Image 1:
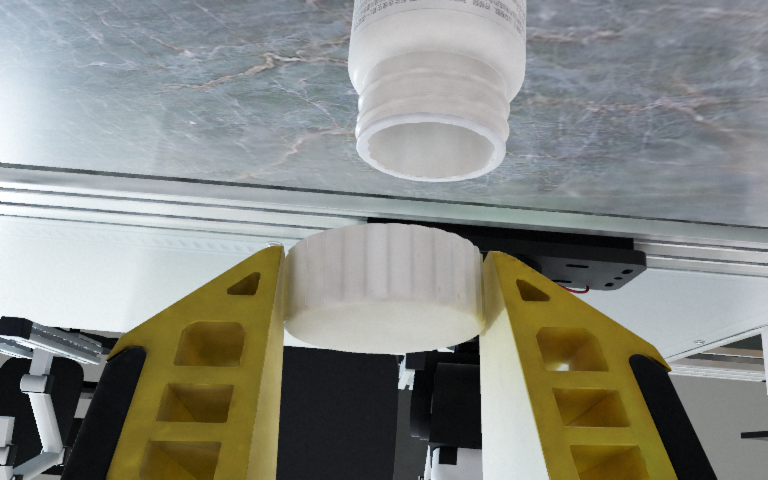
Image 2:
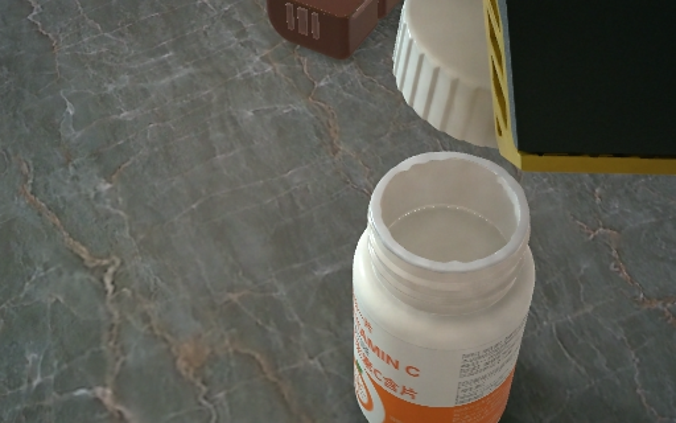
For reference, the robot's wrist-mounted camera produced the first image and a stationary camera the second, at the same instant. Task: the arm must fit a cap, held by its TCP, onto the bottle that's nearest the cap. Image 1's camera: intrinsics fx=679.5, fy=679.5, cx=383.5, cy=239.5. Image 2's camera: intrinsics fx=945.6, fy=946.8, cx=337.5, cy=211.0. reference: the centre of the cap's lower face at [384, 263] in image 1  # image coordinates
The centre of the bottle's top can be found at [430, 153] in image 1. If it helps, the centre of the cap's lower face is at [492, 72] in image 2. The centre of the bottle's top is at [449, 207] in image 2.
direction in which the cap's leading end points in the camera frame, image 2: [-0.08, 0.60, 0.80]
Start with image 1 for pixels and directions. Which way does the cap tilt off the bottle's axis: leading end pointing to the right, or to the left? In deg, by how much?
left, 5°
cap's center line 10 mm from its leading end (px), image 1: [384, 308]
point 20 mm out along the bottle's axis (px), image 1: [425, 232]
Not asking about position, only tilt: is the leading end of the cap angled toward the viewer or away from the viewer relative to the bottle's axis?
away
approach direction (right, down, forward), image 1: [0.08, -0.95, 0.31]
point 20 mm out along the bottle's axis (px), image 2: [456, 144]
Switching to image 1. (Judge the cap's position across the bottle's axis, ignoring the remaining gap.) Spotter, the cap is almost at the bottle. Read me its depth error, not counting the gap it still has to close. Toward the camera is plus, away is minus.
+9.0 mm
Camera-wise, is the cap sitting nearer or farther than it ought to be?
nearer
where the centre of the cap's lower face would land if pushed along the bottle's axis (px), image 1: [394, 133]
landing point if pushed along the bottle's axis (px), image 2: [478, 174]
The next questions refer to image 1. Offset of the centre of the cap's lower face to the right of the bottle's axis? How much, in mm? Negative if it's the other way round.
-8.6
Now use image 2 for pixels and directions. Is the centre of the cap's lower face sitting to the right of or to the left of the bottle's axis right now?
right
